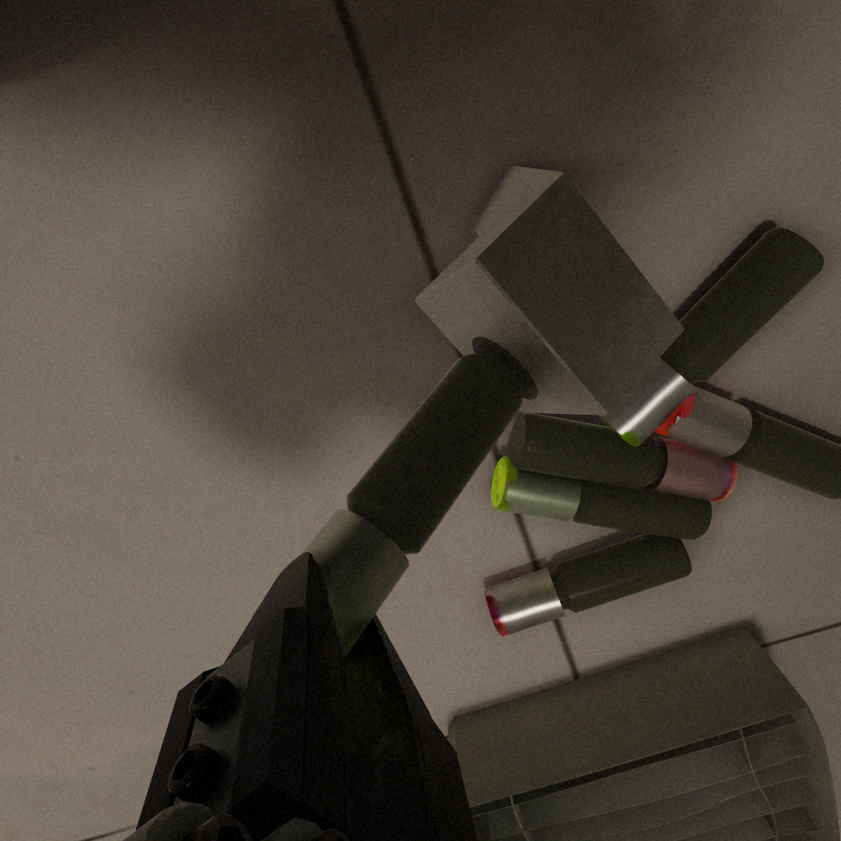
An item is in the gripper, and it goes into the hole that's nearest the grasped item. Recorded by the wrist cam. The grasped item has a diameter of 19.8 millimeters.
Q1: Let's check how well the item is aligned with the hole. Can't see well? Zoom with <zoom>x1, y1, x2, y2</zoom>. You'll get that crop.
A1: <zoom>250, 260, 610, 620</zoom>
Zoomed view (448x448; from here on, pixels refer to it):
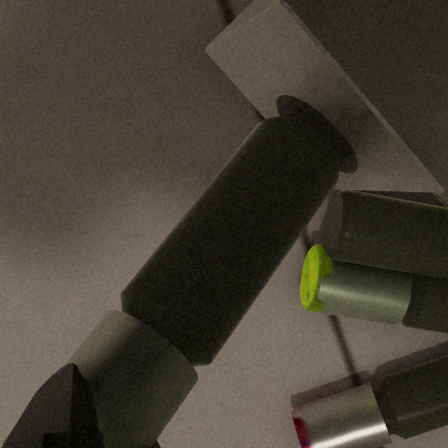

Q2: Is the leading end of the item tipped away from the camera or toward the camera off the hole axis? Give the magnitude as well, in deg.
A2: away, 16°

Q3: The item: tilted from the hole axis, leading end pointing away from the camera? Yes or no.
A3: yes

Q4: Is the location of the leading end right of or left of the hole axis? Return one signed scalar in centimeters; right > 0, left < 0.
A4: -0.04

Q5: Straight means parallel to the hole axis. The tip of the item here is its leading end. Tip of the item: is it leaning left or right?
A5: Left.

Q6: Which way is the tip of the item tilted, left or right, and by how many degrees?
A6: Left, 6 degrees

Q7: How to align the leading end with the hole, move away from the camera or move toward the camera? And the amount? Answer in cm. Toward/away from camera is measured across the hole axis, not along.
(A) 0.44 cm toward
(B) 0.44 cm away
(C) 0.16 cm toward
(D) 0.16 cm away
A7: C

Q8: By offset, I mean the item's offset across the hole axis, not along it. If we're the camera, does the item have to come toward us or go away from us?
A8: toward us

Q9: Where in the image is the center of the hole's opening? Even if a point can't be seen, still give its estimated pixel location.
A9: [316, 135]

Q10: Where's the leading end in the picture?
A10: [300, 149]

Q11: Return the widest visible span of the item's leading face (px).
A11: 94 px

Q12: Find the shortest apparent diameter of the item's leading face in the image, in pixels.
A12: 53 px

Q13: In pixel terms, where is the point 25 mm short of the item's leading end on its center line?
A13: [233, 238]

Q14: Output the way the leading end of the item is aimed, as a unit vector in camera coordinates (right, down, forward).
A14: [0.56, -0.70, 0.44]

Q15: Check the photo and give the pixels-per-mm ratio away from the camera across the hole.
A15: 1.7

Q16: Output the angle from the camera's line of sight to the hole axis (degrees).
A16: 70°

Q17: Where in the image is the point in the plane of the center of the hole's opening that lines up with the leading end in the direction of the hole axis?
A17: [312, 135]
